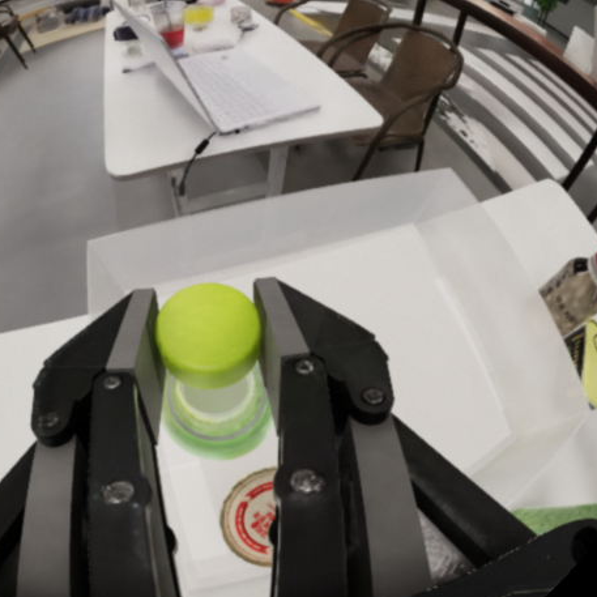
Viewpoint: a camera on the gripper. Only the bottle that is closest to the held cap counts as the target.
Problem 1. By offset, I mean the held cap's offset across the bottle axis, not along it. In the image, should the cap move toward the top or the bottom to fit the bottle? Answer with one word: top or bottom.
bottom

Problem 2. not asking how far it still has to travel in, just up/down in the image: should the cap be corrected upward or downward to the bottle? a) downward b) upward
a

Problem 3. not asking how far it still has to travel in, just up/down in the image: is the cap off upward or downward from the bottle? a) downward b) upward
b

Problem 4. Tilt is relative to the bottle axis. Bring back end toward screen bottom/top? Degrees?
Toward screen bottom, 10°
